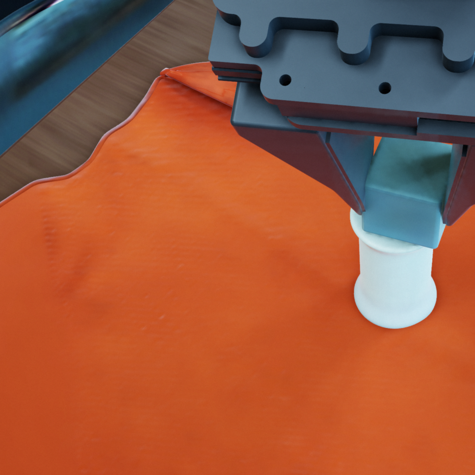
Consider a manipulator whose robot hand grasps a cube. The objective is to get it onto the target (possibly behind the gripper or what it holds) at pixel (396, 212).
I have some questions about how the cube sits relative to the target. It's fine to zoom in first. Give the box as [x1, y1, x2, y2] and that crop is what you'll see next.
[265, 110, 475, 320]
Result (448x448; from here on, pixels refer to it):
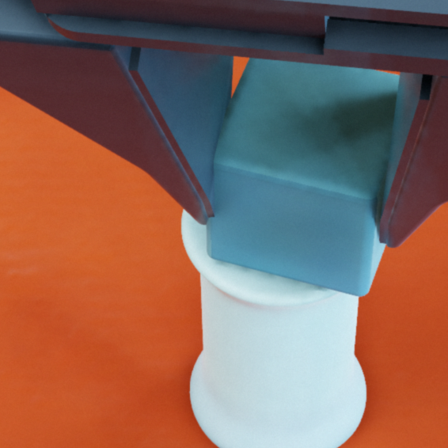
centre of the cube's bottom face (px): (307, 220)
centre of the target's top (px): (281, 219)
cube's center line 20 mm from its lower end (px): (312, 130)
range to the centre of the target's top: 27.1 cm
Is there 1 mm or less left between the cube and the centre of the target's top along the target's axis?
yes
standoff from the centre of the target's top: 0.5 mm
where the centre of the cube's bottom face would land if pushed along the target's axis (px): (307, 223)
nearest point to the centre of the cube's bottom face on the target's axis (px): (281, 217)
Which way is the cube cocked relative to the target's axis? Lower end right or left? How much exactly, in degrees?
left, 0.1°
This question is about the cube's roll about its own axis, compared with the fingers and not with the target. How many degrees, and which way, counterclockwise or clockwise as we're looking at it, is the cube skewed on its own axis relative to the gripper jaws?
9.3 degrees clockwise
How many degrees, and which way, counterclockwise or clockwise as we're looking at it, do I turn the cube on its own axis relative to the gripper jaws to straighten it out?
9.3 degrees counterclockwise
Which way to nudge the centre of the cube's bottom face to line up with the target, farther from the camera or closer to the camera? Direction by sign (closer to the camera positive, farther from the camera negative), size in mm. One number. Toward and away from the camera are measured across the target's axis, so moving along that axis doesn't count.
-0.5
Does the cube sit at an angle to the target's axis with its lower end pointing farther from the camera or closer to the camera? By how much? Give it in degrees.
closer, 1.2°
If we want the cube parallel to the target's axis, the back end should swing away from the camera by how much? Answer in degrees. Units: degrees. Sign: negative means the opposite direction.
-1.2
